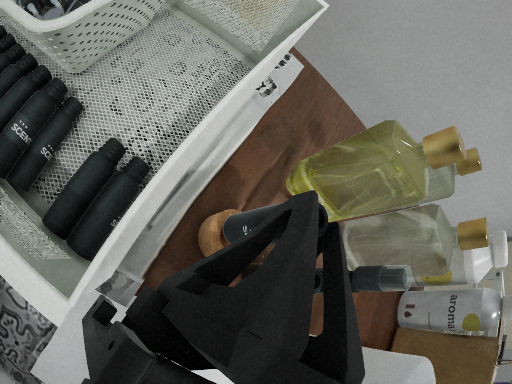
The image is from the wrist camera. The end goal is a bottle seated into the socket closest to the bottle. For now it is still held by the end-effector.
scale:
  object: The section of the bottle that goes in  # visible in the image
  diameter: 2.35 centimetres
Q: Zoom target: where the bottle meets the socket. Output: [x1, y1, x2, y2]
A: [180, 190, 280, 290]
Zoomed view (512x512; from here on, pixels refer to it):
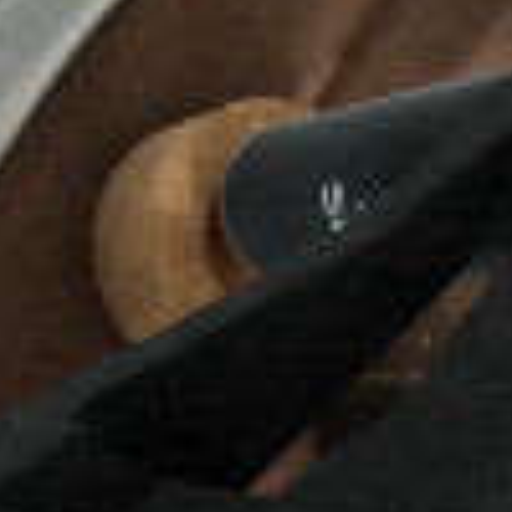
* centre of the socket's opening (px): [280, 238]
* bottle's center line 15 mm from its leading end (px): [341, 198]
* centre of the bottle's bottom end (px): [287, 205]
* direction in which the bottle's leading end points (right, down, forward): [-0.55, 0.19, 0.82]
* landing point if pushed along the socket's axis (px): [256, 211]
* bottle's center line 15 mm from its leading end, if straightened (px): [338, 195]
